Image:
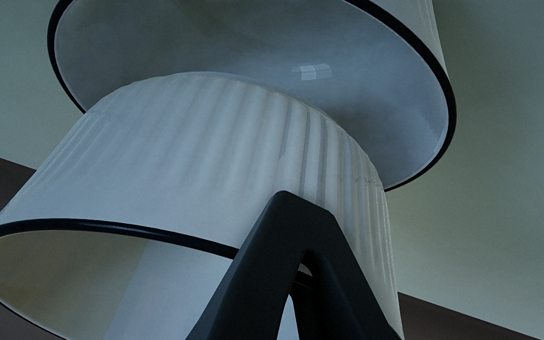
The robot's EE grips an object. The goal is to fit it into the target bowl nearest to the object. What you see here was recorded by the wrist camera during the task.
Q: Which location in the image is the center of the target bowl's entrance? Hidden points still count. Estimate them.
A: x=252, y=111
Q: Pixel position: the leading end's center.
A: x=242, y=150
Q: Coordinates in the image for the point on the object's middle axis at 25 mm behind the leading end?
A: x=221, y=222
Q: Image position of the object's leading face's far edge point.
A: x=229, y=203
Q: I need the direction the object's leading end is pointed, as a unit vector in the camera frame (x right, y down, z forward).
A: [0.18, -0.85, 0.49]
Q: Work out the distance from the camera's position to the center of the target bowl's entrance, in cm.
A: 19.0 cm
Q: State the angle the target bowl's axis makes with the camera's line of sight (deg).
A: 58.3
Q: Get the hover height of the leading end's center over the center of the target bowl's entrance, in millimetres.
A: 3.4
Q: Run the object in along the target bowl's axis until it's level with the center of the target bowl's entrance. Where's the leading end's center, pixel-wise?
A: x=245, y=141
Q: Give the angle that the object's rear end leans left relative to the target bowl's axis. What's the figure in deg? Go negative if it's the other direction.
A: 2.1
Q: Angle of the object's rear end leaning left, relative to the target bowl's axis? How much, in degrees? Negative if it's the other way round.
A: 2.1
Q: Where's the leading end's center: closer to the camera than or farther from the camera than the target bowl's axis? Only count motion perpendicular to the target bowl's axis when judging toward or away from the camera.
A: farther
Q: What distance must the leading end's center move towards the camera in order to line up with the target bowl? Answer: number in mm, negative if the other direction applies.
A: 17.6
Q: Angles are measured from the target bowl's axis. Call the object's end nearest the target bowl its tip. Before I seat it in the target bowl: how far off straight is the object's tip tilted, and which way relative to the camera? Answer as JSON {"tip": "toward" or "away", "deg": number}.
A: {"tip": "away", "deg": 3.7}
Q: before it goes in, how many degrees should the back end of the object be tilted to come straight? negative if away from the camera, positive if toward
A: -3.7°
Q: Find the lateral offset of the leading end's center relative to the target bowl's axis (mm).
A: 17.6
